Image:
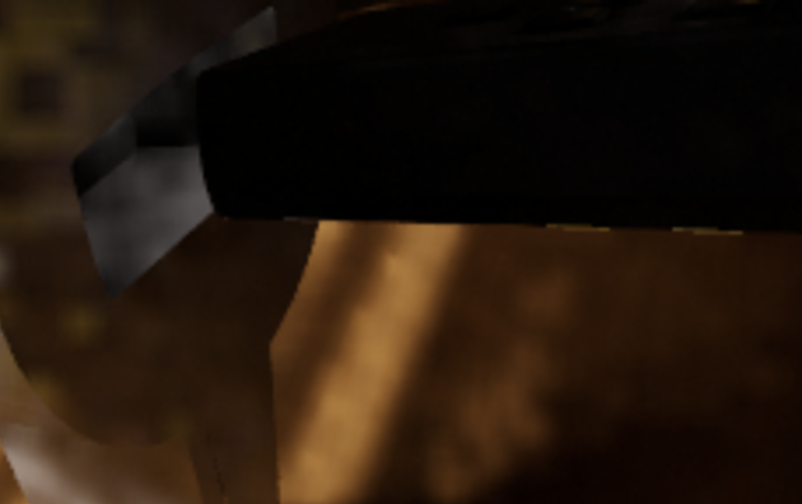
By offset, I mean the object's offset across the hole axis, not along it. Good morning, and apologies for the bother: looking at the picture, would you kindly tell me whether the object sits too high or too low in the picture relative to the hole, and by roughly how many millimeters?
Too high, by 4 mm
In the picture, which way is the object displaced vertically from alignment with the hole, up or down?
Up
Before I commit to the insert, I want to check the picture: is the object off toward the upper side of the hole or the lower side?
It's off toward the upper side in the picture.
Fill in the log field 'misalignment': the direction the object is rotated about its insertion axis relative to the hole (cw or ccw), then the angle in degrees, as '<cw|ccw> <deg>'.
cw 12.5
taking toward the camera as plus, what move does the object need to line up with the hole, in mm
+7 mm
